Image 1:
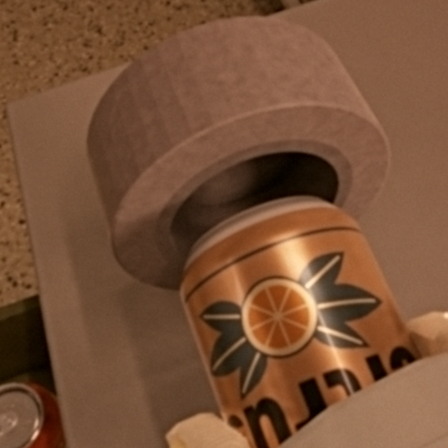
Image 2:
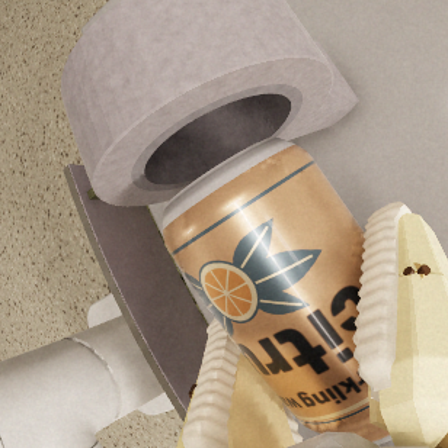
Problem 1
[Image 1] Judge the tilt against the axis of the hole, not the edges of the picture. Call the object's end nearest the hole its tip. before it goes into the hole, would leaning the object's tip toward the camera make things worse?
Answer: yes
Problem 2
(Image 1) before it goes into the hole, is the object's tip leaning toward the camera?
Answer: yes
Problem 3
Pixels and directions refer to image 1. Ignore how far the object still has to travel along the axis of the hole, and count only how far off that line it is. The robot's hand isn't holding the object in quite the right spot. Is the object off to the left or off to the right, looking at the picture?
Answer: It's off to the left.
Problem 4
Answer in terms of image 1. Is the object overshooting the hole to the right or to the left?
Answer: left
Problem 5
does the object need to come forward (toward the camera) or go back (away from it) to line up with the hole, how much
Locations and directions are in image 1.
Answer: back, 6.8 mm
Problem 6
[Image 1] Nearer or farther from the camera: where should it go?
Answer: farther
